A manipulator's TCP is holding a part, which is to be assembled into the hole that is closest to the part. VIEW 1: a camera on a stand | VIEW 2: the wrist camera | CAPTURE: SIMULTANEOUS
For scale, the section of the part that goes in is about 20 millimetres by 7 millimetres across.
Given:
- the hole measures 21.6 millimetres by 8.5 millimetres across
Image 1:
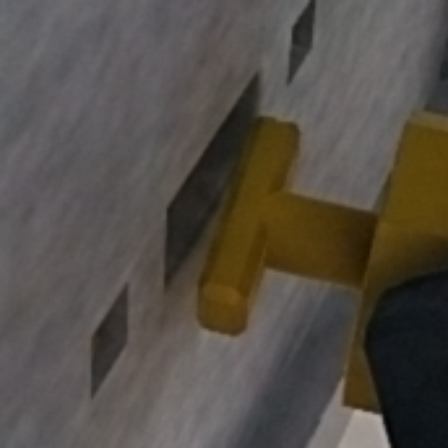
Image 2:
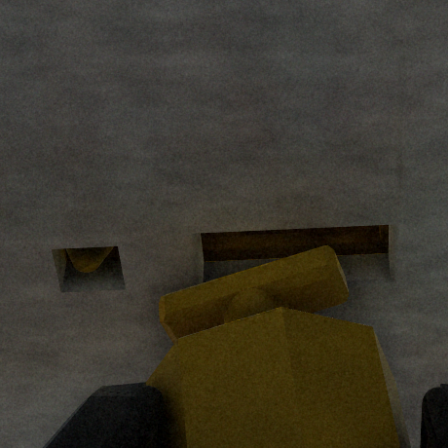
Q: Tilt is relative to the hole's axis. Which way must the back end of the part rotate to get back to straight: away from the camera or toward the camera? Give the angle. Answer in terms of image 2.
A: Toward the camera, 2°

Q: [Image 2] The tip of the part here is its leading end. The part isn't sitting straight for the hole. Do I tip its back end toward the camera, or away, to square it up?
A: Toward

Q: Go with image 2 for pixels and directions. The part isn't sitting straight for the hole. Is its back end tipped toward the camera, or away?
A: Away

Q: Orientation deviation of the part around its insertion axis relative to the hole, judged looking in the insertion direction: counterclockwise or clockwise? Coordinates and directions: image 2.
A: counterclockwise

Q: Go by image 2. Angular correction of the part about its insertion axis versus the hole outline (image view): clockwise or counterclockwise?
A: clockwise

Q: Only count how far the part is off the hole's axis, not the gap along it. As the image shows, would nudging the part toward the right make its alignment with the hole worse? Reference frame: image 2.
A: No

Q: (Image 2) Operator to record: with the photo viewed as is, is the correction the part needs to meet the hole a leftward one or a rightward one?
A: Rightward

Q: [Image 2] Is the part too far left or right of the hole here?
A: left

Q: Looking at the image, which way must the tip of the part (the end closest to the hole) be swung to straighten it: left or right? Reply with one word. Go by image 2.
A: right

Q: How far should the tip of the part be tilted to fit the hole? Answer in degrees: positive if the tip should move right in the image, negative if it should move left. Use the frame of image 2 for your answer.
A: +7°

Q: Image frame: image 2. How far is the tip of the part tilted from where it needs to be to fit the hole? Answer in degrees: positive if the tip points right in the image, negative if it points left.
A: -7°
